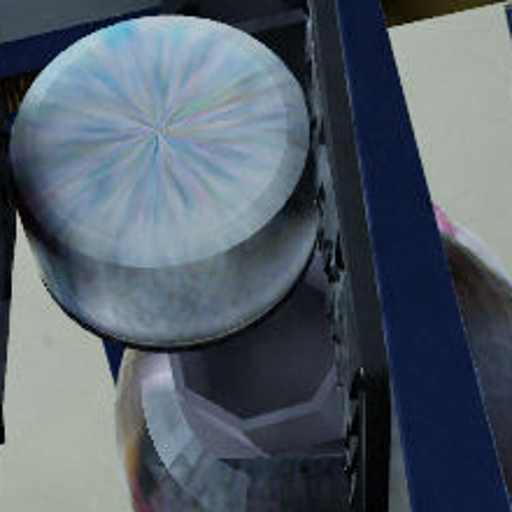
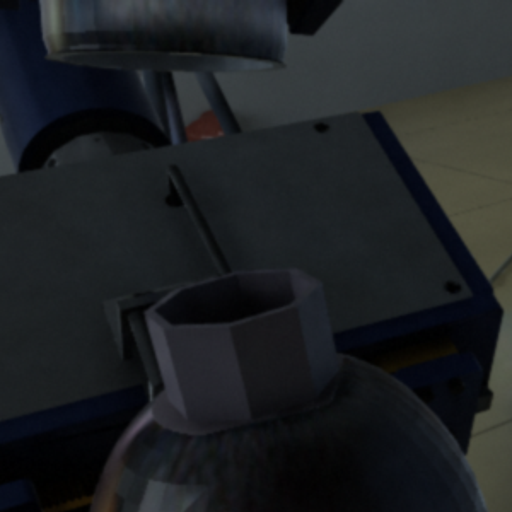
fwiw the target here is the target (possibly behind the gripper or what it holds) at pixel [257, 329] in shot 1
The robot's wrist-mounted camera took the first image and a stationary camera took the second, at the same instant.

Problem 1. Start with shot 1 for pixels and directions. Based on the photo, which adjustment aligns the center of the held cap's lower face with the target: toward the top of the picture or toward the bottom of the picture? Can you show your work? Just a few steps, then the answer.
Leading end at (174, 222), target at (257, 329)
Gap along the axis ≈ 33.8 mm
Pushed straight on, it lands at (248, 312)
Its miss has a component of 17.8 px toward the top of the picture
Scale that way ≈ 7.42 px/mm
Offset = 17.8 / 7.42 = 2.4 mm
Answer: Down

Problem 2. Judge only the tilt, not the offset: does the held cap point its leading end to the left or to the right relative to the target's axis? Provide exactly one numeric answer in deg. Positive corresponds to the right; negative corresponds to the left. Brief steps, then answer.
Leading end at (174, 222)
10 mm back along its center line: (165, 174)
If it were straight, that would be at (147, 189)
The difference has a component of 16.8 px to the right
At about 9.15 px/mm, that's 16.8 / 9.15 = 1.8 mm
Its back end leans asin(1.8 / 10) = 10° that way, so its leading end points to the left
Answer: -10

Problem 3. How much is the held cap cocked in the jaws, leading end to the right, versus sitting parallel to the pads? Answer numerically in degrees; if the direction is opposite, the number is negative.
1

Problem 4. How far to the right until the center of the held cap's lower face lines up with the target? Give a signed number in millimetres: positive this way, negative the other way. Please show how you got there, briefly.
Leading end at (174, 222), target at (257, 329)
Gap along the axis ≈ 33.8 mm
Pushed straight on, it lands at (248, 312)
Its miss has a component of 8.7 px to the left
Scale that way ≈ 7.57 px/mm
Offset = 8.7 / 7.57 = 1.1 mm
Answer: 1.1

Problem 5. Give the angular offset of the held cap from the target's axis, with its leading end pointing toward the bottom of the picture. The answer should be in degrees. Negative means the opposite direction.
9

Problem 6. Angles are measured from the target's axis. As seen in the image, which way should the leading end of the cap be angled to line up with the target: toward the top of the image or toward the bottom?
top
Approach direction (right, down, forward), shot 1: [0.28, 0.37, 0.88]
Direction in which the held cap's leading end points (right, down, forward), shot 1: [0.10, 0.52, 0.85]
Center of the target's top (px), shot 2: (233, 296)
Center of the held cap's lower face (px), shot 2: (169, 62)
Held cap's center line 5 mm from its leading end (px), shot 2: (167, 24)
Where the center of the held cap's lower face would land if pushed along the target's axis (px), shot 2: (223, 293)
